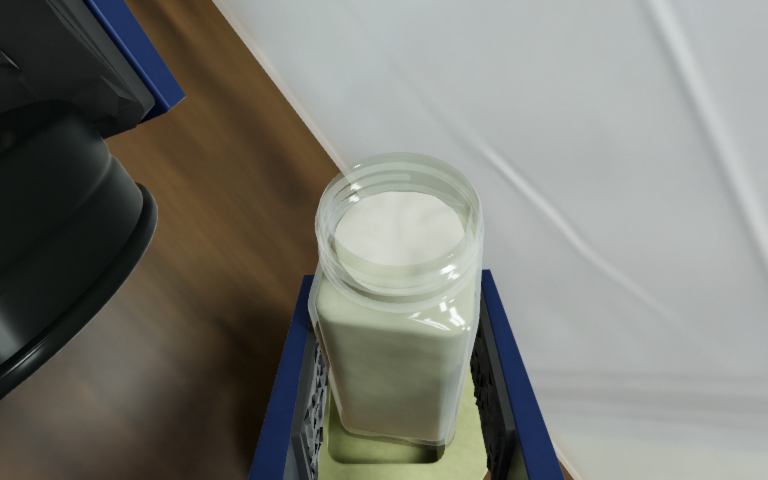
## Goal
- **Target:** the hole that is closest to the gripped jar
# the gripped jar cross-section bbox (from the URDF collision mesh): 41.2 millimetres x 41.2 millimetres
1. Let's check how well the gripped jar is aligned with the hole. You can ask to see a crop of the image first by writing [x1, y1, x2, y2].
[240, 90, 630, 480]
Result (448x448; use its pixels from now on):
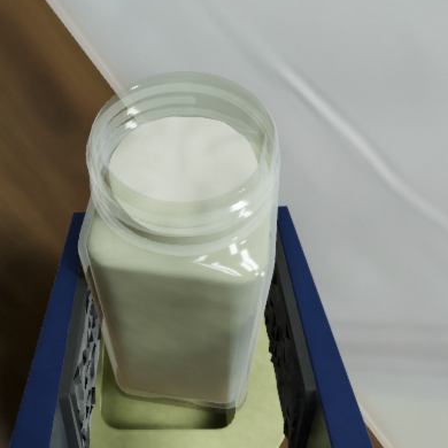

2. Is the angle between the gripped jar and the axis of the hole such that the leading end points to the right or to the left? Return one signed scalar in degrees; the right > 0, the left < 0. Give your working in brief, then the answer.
Leading end at [186, 341]
50 mm back along its center line: [185, 263]
If it were straight, that would be at [206, 255]
The difference has a component of 18.9 px to the left
At about 3.89 px/mm, that's 18.9 / 3.89 = 4.9 mm
Its back end leans asin(4.9 / 50) = 6° that way, so its leading end points to the right
Answer: +6

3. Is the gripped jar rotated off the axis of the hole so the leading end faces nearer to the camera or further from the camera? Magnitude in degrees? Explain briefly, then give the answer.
If it were straight, the gripped jar would be seen about 26° from end-on
It's seen about 22° from end-on
Its back end leans 26 - 22 = 4° nearer to the camera, so its leading end points further from the camera
Answer: 4 deg further

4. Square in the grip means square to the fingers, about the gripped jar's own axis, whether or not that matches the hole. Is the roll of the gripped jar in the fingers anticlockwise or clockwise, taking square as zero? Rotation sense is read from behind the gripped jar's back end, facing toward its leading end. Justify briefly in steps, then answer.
Across its leading end, its midline runs from [124, 332] to [250, 350]
Square in the fingers, that would run from [122, 343] to [250, 339]
So it's rolled about 10° clockwise
Answer: Clockwise

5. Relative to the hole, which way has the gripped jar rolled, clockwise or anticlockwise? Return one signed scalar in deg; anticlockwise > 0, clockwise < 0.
-11

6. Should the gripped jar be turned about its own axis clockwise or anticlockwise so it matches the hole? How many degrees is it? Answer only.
11 deg anticlockwise

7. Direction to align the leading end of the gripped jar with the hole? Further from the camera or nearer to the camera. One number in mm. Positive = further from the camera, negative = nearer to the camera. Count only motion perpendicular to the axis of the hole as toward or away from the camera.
-5.6

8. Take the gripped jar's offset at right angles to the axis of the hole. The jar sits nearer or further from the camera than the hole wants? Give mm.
Further, 5.6 mm.

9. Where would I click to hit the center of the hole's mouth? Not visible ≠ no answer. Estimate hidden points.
[166, 362]

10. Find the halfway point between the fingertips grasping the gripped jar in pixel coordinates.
[181, 250]

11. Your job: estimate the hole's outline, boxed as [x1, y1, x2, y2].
[98, 303, 237, 429]

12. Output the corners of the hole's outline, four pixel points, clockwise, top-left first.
[104, 303], [224, 304], [237, 429], [98, 429]

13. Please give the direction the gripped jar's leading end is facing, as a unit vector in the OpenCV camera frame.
[0.03, 0.63, 0.78]

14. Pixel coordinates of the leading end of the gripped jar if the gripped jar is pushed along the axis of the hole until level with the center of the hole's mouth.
[184, 349]
